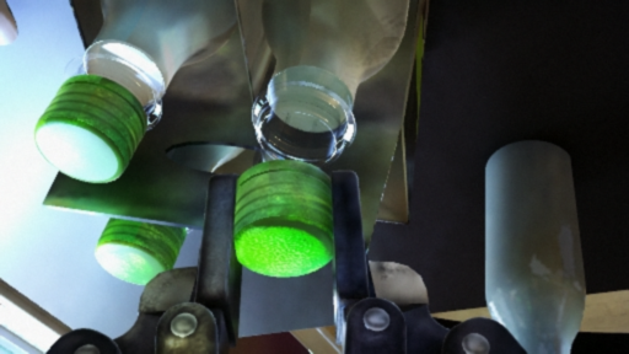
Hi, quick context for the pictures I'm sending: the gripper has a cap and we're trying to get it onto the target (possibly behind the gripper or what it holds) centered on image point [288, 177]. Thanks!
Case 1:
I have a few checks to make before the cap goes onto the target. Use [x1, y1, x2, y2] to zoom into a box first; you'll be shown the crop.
[190, 110, 350, 270]
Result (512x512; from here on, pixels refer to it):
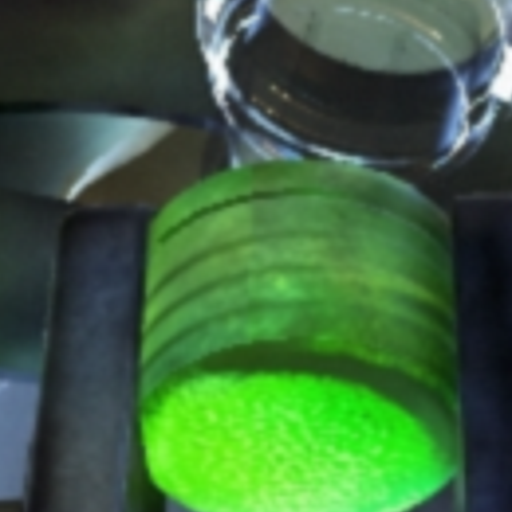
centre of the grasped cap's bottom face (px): [301, 265]
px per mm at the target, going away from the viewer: 8.0
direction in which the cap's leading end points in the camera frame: [-0.03, -0.75, 0.66]

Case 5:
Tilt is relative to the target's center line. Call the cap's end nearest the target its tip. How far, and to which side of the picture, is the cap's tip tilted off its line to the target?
12° to the left
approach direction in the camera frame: [0.18, -0.73, 0.66]
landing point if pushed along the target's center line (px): [314, 218]
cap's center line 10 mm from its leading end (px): [301, 365]

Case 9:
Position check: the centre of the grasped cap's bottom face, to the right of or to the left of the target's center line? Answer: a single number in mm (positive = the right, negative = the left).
0.1

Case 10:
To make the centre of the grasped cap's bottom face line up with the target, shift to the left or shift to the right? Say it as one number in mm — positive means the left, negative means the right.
0.1
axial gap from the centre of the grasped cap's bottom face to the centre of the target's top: 5.1 mm
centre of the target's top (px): [314, 216]
